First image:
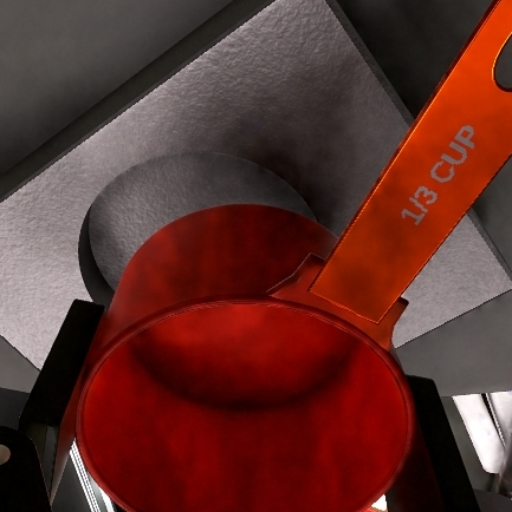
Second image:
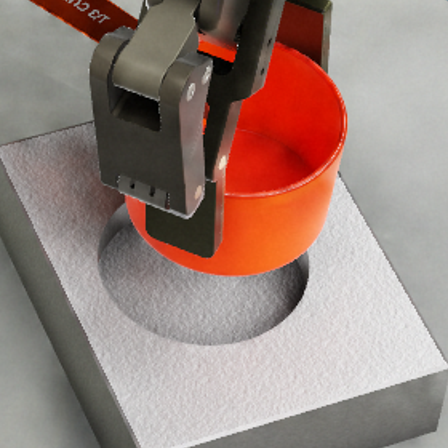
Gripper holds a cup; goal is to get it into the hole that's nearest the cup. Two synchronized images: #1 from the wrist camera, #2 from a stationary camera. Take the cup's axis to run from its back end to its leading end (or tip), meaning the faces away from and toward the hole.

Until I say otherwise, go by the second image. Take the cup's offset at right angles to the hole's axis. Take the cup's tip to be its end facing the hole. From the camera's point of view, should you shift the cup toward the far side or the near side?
The near side
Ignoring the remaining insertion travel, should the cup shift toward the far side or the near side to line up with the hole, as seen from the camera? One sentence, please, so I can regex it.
It should shift toward the near side.
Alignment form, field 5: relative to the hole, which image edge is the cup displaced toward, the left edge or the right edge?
Right edge
